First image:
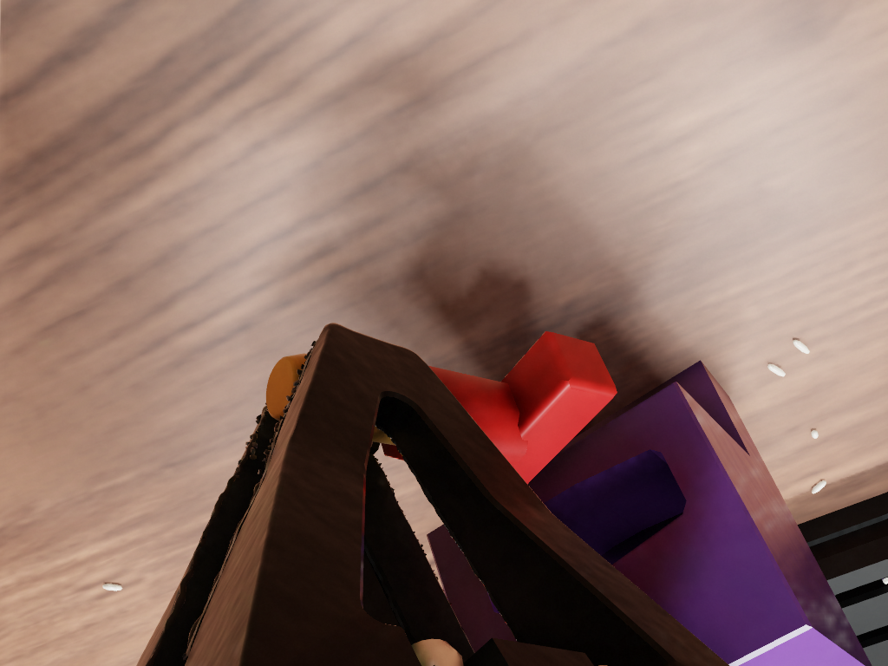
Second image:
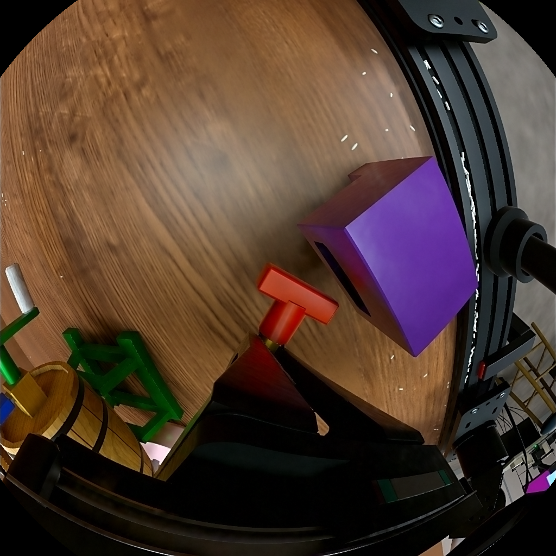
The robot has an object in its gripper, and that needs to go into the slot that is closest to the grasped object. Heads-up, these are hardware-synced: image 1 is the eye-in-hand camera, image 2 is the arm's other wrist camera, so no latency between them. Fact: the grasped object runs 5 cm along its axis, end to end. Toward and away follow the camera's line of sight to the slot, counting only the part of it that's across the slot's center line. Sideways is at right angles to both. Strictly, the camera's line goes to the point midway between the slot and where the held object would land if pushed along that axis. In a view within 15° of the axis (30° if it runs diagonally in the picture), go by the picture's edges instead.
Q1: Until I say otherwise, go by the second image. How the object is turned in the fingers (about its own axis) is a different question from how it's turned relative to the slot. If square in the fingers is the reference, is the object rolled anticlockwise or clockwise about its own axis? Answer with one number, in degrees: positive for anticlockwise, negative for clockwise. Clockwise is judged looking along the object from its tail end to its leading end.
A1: 0.1
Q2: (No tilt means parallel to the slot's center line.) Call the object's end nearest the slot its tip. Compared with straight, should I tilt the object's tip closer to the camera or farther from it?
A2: Farther from the camera.
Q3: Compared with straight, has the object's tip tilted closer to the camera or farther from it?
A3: Closer to the camera.
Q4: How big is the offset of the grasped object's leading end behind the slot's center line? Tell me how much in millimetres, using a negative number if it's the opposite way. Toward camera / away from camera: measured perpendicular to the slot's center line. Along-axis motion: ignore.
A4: 9
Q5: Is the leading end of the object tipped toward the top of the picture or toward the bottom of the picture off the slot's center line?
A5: up
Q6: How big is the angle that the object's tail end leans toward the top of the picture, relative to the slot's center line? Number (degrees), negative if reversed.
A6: -19.1
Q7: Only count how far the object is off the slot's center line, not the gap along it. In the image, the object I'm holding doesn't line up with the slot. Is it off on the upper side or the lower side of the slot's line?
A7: upper
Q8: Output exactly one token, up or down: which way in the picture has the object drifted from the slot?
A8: up
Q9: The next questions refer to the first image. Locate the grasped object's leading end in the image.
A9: (542, 436)
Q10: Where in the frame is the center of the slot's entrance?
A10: (576, 533)
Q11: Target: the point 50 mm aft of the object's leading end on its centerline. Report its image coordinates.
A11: (281, 387)
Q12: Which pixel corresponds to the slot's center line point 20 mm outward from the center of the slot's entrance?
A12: (520, 499)
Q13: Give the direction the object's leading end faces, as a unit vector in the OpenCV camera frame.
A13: [0.80, 0.20, 0.56]
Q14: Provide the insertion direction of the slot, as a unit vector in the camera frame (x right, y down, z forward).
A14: [0.54, 0.41, 0.73]
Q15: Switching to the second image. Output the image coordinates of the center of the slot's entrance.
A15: (344, 280)
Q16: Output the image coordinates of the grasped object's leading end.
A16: (304, 283)
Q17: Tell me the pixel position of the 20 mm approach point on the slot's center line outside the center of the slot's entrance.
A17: (306, 311)
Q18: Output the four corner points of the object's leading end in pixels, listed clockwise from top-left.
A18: (267, 260), (332, 297), (341, 305), (270, 265)
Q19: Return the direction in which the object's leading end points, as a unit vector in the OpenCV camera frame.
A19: [0.51, -0.85, -0.14]
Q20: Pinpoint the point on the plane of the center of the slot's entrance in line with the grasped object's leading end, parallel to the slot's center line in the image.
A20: (326, 265)
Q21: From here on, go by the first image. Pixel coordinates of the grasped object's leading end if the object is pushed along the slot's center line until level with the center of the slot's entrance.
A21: (575, 461)
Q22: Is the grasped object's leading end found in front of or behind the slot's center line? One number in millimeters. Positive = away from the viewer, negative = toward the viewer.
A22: 8
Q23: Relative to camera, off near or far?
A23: Far
